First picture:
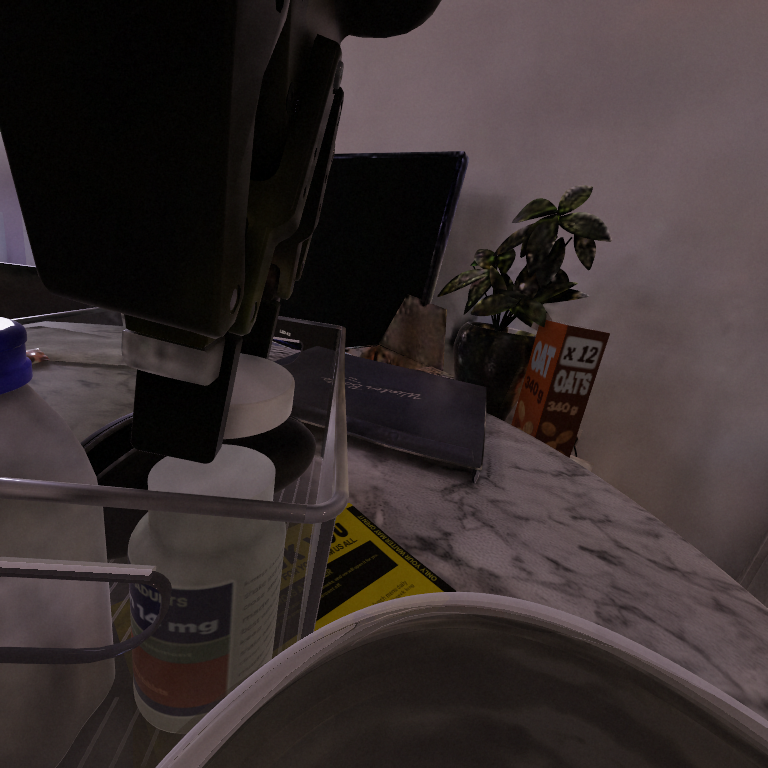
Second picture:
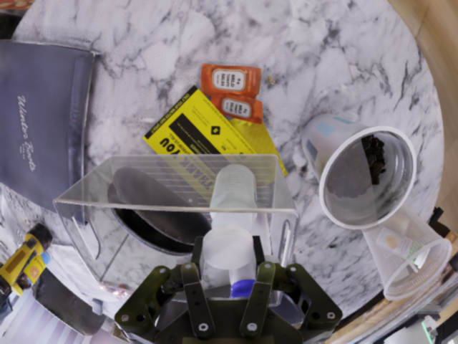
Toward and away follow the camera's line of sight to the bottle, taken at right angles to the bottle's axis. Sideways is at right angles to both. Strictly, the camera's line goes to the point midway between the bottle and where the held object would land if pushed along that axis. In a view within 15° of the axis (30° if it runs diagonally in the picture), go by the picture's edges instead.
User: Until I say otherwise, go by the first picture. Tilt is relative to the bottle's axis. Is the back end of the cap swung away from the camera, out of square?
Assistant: No
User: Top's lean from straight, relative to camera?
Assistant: 5° toward the camera.
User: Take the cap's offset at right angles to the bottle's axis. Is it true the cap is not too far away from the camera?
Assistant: No
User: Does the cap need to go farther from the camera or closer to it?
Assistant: Closer to the camera, by 1.9 mm.
